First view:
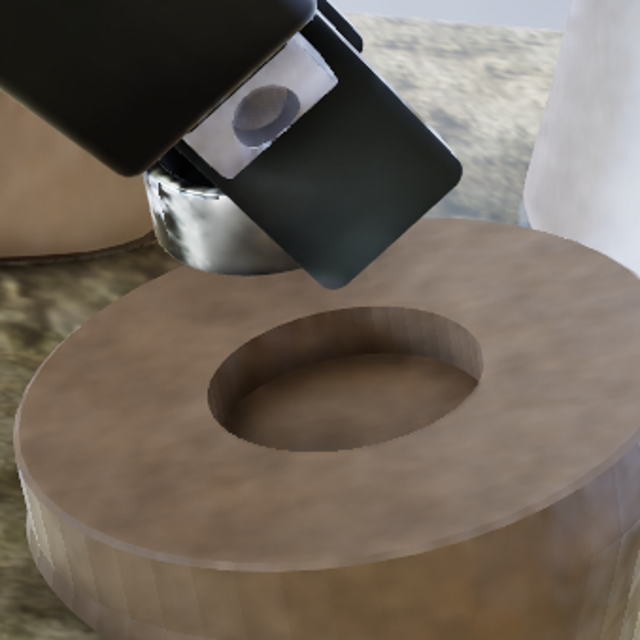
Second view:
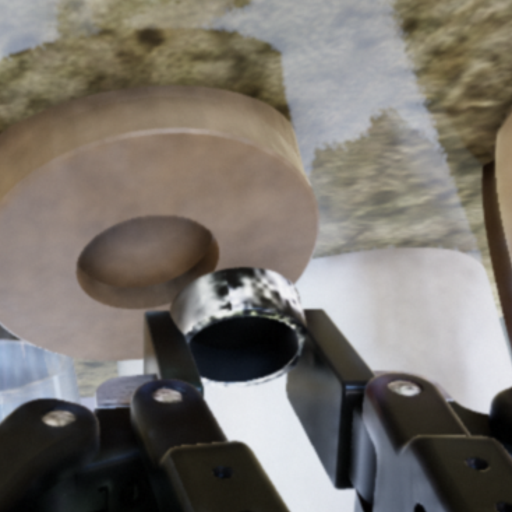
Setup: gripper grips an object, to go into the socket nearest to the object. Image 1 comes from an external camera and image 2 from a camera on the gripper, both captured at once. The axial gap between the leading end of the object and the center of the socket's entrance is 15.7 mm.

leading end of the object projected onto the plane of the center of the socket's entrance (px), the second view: (217, 254)
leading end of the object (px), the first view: (270, 210)
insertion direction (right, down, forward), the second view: [-0.11, -0.75, 0.65]
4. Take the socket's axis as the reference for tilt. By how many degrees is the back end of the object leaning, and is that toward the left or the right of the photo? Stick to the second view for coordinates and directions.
5°, toward the left.
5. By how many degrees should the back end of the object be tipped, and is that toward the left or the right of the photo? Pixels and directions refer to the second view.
5°, toward the right.
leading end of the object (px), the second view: (233, 308)
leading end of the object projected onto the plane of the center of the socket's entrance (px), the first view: (290, 322)
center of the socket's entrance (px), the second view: (147, 265)
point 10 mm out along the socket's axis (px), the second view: (155, 299)
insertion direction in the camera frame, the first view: [0.12, 0.85, 0.52]
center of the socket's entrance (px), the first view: (345, 376)
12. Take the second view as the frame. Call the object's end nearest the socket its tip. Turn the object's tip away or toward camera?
toward
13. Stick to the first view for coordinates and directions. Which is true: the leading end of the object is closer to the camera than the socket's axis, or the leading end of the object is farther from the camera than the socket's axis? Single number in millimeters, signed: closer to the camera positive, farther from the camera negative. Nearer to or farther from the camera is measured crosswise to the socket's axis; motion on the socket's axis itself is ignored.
-15
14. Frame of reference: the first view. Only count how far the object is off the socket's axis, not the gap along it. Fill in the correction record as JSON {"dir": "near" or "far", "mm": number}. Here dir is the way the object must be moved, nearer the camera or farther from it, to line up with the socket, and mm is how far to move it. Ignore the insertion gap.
{"dir": "near", "mm": 15}
